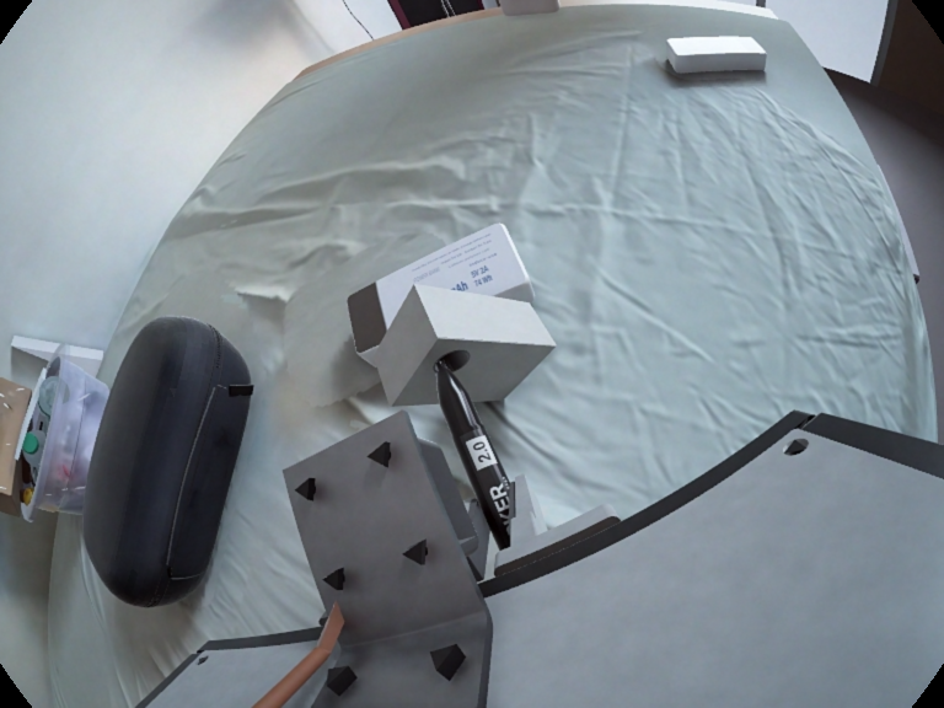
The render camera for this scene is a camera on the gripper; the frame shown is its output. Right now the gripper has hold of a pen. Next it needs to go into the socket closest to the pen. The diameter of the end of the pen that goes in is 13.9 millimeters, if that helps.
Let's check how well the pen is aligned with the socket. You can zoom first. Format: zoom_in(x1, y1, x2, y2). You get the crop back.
zoom_in(340, 320, 490, 470)
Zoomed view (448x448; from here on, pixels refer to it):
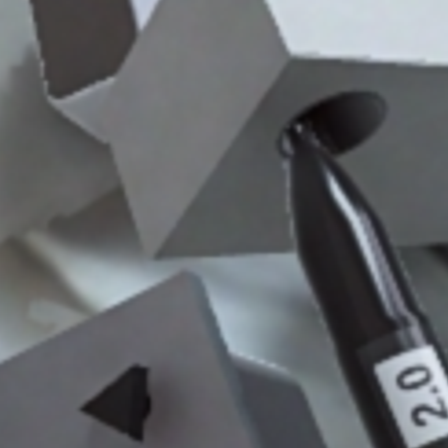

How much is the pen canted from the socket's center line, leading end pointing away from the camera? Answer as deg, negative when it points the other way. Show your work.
If it were straight, the pen would be seen about 59° from end-on
It's seen about 62° from end-on
Its back end leans 62 - 59 = 3° away from the camera, so its leading end points toward the camera
So: -3

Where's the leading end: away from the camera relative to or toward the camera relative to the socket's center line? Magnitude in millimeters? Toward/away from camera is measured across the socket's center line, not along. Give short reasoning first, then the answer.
Leading end at (291, 122), socket at (332, 128)
Gap along the axis ≈ 3.0 mm
Pushed straight in, it lands at (284, 107)
Its miss has a component of 38.7 px toward the camera
Scale that way ≈ 3.21 px/mm
Offset = 38.7 / 3.21 = 12.1 mm
So: 12.1 mm toward

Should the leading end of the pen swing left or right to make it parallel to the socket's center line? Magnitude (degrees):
1 degree left

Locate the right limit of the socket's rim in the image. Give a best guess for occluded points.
(381, 106)

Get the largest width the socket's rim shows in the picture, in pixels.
106

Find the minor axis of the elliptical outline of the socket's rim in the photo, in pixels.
53

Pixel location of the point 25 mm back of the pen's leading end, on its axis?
(349, 261)

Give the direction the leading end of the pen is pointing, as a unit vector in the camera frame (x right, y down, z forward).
[-0.38, -0.81, 0.45]

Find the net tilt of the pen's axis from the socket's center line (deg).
4
